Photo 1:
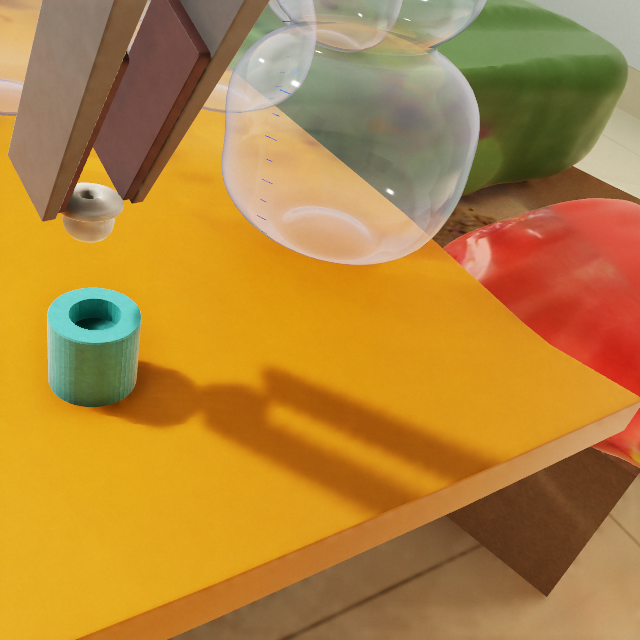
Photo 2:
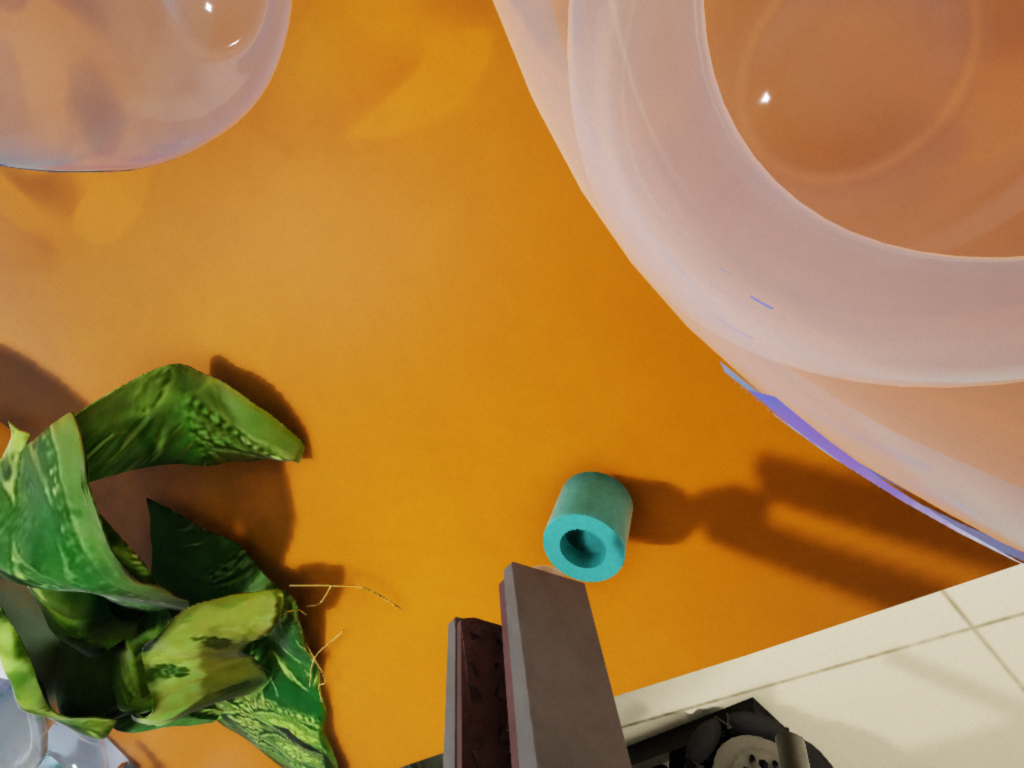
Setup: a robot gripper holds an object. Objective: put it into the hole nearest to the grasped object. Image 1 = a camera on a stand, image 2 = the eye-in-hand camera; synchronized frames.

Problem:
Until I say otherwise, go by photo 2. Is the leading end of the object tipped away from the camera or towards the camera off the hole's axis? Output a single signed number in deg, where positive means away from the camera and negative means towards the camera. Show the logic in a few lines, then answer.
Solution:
If it were straight, the object would be seen about 45° from end-on
It's seen about 45° from end-on
Its rear end leans 45 - 45 = 0°
So: 0
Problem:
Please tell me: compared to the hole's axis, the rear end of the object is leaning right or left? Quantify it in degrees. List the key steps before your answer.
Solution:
Leading end at [547, 580]
10 mm back along its center line: [537, 609]
If it were straight, that would be at [537, 610]
The difference has a component of 0.5 px left
At about 4.22 px/mm, that's 0.5 / 4.22 = 0.1 mm
Its rear end leans asin(0.1 / 10) = 1° that way, so its leading end points right
So: left, 1°
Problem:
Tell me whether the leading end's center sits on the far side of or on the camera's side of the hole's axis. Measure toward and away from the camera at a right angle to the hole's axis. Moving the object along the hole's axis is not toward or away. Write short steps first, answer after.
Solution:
Photo 2: leading end at [547, 580], hole at [582, 549]
Photo 1: leading end at [88, 232], hole at [95, 313]
Let g be the gap along the axis, d the offset away from photo 2's camera, and s the offset to the right in photo 2
s ≈ -6.5 mm
In photo 2 it looks 10.4 mm out along the axis: 0.66 g + 0.75 d + 0.02 s = 10.4
In photo 1 it looks 21.6 mm out along the axis: 0.78 g - 0.5 d - 0.36 s = 21.6
Solving: g = 21.5 mm, d = -4.9 mm
So: camera's side
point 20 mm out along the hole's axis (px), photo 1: [97, 253]
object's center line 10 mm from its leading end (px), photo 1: [89, 199]
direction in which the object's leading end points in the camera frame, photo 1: [-0.21, 0.79, 0.58]
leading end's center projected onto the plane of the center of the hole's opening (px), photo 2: [565, 529]
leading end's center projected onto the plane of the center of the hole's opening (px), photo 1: [86, 296]
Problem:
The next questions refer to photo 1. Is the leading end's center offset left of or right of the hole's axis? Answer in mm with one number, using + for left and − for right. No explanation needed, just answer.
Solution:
2.4
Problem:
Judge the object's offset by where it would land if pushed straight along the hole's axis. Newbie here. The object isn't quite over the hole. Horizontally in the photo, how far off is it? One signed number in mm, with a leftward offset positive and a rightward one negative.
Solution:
+2.4 mm
